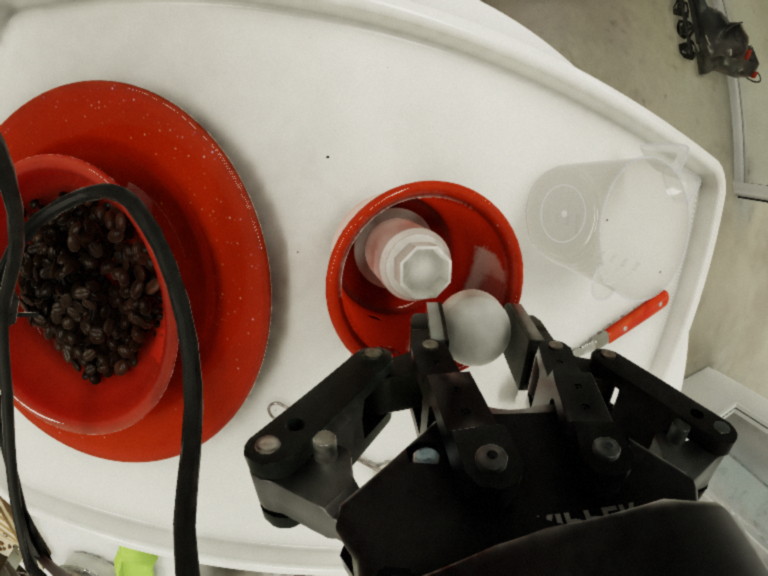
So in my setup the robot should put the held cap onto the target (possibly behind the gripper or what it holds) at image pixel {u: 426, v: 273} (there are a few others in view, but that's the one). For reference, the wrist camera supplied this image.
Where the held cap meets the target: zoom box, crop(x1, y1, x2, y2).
crop(330, 200, 560, 430)
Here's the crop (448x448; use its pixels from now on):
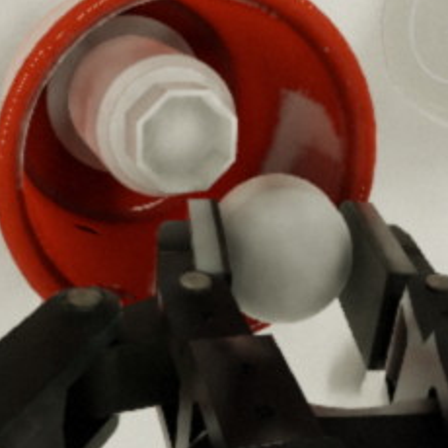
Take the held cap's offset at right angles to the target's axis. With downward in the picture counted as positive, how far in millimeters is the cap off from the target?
+20 mm
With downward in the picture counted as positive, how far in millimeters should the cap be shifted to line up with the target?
-20 mm
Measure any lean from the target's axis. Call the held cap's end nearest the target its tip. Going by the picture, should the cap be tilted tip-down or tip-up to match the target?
tip-up
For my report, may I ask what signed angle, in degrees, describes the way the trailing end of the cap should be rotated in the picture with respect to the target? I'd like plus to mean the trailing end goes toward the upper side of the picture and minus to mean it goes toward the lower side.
-9°
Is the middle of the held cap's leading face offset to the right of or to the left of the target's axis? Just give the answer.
right
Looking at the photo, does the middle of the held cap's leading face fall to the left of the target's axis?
no
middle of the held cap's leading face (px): (274, 244)
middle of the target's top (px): (188, 142)
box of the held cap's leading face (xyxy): [204, 173, 342, 311]
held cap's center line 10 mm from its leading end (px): (282, 253)
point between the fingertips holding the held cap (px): (273, 240)
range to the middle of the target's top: 17.7 cm
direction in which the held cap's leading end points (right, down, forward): [0.05, -0.11, 0.99]
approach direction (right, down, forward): [-0.19, -0.26, 0.95]
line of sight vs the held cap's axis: 16 degrees
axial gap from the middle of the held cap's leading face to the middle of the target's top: 17 mm
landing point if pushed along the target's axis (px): (247, 219)
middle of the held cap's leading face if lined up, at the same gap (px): (212, 160)
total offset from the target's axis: 26 mm
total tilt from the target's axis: 16 degrees
